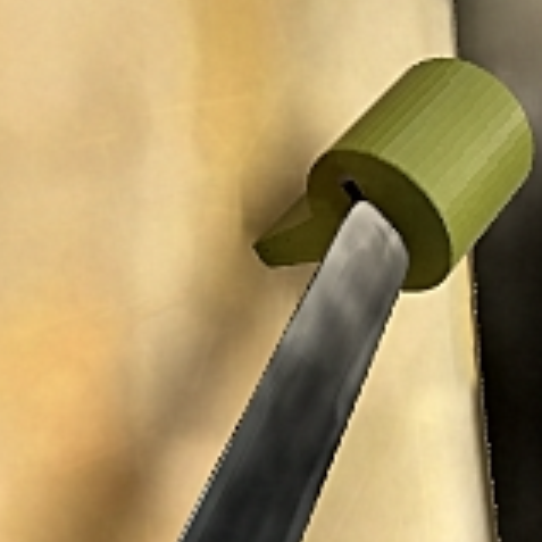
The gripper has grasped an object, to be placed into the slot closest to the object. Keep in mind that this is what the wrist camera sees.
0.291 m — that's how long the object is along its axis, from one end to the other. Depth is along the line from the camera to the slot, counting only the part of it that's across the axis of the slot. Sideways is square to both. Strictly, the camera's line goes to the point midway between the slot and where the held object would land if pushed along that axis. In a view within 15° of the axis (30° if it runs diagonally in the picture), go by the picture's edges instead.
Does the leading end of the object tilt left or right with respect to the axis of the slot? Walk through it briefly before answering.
Leading end at (386, 222)
50 mm back along its center line: (317, 377)
If it were straight, that would be at (272, 350)
The difference has a component of 50.8 px right
At about 4.22 px/mm, that's 50.8 / 4.22 = 12.0 mm
Its rear end leans asin(12.0 / 50) = 14° that way, so its leading end points left
Answer: Left

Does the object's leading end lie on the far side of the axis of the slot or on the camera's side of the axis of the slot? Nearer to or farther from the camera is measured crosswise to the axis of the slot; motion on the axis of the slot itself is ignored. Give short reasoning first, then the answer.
Leading end at (386, 222), slot at (376, 226)
Gap along the axis ≈ 3.1 mm
Pushed straight in, it lands at (392, 215)
Its miss has a component of 19.0 px towards the camera
Scale that way ≈ 2.29 px/mm
Offset = 19.0 / 2.29 = 8.3 mm
Answer: Camera's side

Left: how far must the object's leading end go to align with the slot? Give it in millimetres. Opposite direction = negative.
1.4
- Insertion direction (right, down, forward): [0.57, -0.70, 0.42]
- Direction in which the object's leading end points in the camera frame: [0.36, -0.83, 0.43]
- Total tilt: 14 degrees
